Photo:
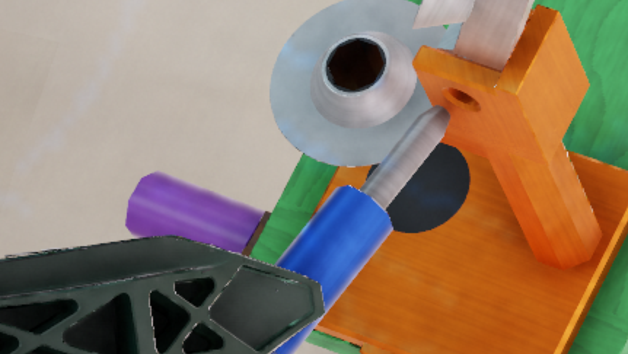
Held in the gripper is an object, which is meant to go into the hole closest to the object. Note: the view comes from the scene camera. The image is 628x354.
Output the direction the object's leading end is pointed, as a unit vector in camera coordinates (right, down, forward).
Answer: [0.57, -0.73, 0.38]
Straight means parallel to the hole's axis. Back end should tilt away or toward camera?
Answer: away
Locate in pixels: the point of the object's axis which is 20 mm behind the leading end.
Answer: (379, 189)
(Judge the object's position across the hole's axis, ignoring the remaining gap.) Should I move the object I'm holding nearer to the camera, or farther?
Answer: I should move it nearer.
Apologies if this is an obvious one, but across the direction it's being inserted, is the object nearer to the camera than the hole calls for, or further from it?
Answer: further
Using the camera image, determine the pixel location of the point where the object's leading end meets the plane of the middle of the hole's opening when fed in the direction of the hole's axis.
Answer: (445, 106)
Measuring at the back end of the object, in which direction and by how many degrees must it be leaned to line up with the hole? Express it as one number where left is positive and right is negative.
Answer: -11°
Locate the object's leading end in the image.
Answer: (443, 110)
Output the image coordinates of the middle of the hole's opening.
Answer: (461, 99)
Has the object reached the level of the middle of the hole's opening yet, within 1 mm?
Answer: yes
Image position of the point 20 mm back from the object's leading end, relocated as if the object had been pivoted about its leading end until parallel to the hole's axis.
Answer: (397, 202)
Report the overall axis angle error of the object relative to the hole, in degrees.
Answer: 12
